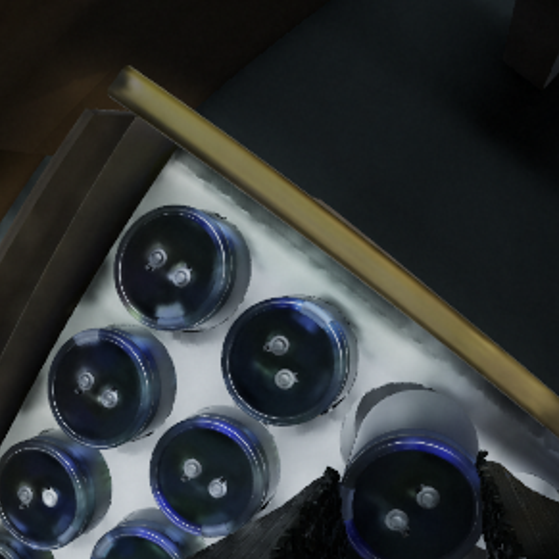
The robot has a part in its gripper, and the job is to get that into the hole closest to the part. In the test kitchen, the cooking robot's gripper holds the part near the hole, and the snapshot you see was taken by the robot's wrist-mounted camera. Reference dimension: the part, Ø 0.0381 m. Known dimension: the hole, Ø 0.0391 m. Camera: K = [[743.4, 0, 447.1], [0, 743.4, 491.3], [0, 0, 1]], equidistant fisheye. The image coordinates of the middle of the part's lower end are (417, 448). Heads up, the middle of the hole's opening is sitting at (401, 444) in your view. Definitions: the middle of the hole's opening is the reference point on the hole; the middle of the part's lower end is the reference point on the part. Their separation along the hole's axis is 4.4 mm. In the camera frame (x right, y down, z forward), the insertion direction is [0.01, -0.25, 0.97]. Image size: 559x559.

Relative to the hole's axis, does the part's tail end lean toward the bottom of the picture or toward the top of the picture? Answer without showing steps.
down
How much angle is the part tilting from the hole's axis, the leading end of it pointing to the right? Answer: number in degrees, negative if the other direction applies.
-1
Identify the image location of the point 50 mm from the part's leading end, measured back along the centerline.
(411, 510)
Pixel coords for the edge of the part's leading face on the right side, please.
(478, 447)
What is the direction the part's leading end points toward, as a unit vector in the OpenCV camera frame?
[-0.01, -0.37, 0.93]
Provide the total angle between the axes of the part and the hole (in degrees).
7°
